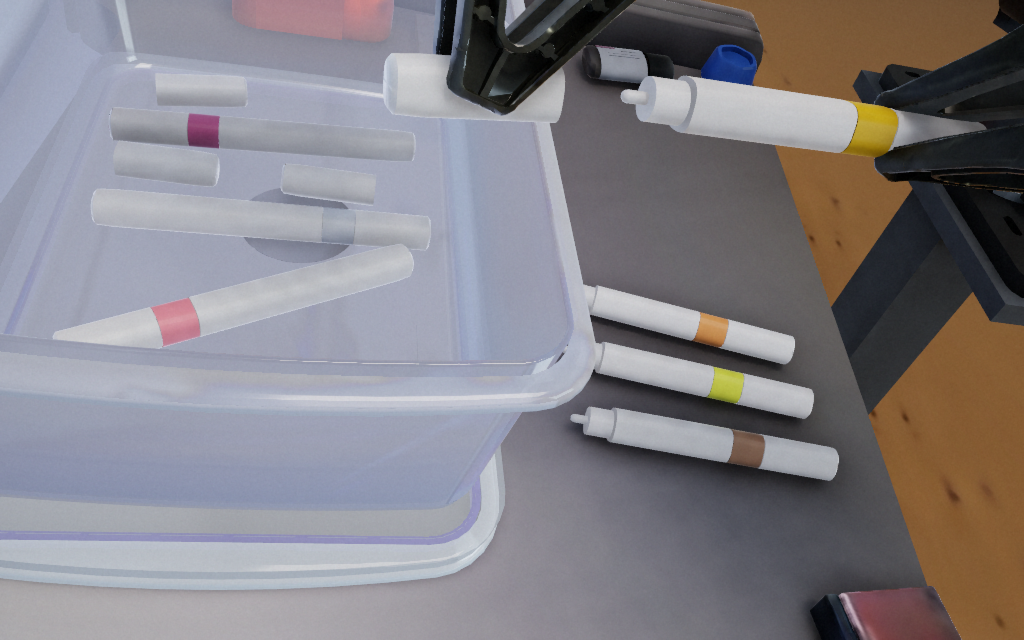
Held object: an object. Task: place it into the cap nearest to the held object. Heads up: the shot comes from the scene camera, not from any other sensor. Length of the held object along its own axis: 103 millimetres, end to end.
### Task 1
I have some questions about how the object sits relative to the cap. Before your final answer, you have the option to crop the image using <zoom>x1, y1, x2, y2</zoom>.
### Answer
<zoom>480, 0, 760, 280</zoom>
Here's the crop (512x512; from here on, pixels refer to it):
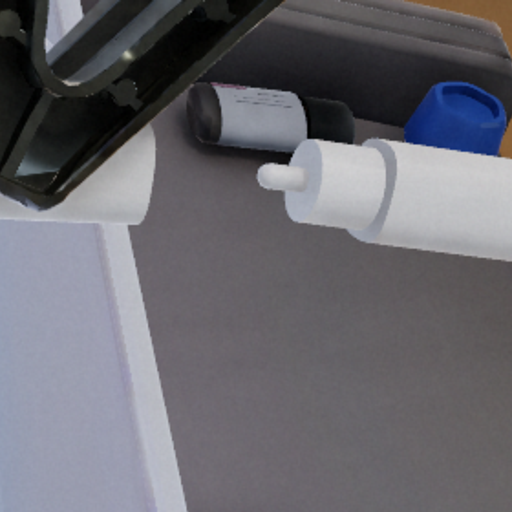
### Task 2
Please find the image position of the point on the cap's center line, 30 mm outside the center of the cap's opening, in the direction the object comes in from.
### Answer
[353, 181]
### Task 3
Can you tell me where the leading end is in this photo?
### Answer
[258, 174]
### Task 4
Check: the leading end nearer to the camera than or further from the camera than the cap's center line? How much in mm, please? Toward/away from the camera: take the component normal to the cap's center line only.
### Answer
0.1 mm nearer
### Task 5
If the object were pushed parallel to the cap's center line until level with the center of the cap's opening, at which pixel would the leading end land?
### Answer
[135, 167]
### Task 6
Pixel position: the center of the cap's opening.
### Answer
[134, 169]
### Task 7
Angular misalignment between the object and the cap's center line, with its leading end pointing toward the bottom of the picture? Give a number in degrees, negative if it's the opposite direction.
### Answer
-4
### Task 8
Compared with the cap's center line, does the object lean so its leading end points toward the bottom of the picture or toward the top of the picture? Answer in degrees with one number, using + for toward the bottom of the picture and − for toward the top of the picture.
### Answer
-4
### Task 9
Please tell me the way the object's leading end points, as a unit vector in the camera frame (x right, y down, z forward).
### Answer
[-0.95, -0.05, -0.32]
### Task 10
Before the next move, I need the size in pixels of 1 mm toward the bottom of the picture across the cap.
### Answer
8.5
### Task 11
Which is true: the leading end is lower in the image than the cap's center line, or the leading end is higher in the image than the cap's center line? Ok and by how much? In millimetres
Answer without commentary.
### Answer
0.2 mm higher
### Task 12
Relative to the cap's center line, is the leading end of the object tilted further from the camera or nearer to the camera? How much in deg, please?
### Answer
1° further
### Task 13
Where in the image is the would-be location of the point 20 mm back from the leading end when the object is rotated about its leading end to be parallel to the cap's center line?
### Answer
[398, 182]
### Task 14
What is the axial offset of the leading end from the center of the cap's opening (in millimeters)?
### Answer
16.5
